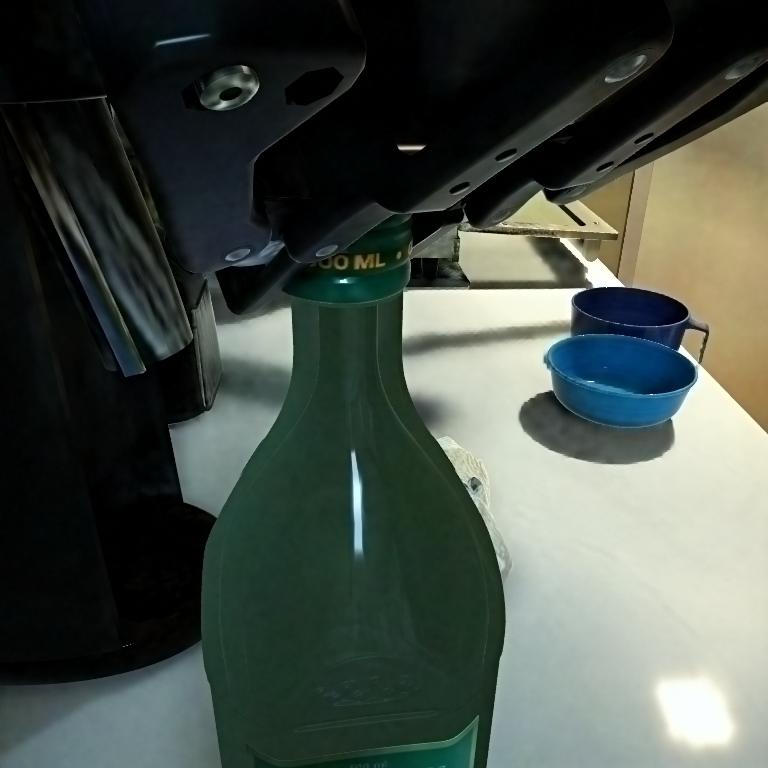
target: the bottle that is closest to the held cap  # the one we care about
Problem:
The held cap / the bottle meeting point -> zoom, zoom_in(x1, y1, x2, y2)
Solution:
zoom_in(200, 160, 460, 420)
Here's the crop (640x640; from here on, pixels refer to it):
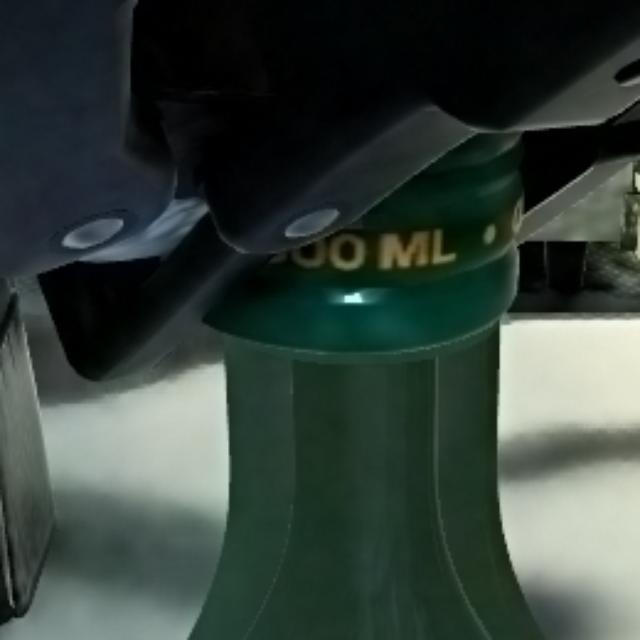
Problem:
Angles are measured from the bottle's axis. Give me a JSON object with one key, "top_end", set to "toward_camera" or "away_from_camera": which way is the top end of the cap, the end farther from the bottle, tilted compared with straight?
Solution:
{"top_end": "toward_camera"}
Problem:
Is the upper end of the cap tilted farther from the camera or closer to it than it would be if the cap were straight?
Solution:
closer
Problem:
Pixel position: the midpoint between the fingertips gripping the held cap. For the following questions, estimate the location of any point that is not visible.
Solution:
(229, 247)
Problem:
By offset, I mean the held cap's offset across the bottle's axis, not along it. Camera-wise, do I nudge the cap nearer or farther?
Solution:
farther
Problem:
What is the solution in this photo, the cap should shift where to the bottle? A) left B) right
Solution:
B
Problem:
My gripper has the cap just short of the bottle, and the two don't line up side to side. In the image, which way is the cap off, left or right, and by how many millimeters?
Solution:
Left, 2 mm
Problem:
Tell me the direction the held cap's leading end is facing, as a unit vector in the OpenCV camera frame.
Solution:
[-0.05, 0.88, 0.48]
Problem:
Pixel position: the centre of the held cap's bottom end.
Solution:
(341, 293)
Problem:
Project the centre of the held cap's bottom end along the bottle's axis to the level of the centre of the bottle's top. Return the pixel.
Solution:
(341, 323)
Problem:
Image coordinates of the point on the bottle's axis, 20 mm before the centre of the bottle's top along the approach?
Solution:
(359, 94)
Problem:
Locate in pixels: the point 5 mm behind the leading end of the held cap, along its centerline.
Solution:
(342, 239)
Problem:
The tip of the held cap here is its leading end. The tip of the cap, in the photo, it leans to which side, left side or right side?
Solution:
left
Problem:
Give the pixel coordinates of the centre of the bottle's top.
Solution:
(362, 315)
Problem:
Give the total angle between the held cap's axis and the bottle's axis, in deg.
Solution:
3°
